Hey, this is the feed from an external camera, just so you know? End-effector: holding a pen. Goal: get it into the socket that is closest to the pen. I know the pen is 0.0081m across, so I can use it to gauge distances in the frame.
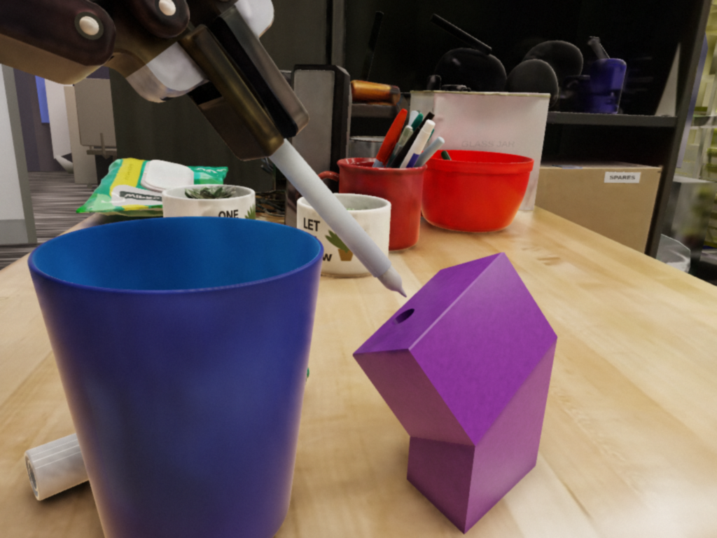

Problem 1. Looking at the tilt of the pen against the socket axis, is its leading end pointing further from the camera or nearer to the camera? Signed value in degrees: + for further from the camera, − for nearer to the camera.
10
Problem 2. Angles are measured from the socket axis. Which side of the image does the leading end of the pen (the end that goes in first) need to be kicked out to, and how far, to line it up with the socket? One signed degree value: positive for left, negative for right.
6°
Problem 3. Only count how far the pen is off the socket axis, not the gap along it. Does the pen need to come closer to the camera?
No.
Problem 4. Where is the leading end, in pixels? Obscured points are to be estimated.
(406, 296)
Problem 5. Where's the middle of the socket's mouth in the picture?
(403, 316)
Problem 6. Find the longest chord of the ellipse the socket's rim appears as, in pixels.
27 px
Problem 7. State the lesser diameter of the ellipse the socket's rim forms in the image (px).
8 px
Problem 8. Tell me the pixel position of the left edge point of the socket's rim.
(391, 324)
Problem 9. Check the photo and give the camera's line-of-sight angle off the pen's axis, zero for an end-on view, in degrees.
65 deg
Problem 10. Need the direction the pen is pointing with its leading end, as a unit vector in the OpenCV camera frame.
[0.63, 0.71, 0.33]
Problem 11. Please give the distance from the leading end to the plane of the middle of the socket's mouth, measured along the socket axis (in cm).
0.69 cm
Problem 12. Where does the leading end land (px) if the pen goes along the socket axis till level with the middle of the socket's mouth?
(416, 312)
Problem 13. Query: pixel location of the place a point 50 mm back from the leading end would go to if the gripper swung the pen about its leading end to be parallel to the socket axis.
(326, 179)
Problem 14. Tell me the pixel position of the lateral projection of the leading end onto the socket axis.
(392, 301)
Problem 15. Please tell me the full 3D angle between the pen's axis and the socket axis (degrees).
12 deg
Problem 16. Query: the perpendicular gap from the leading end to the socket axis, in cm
0.70 cm
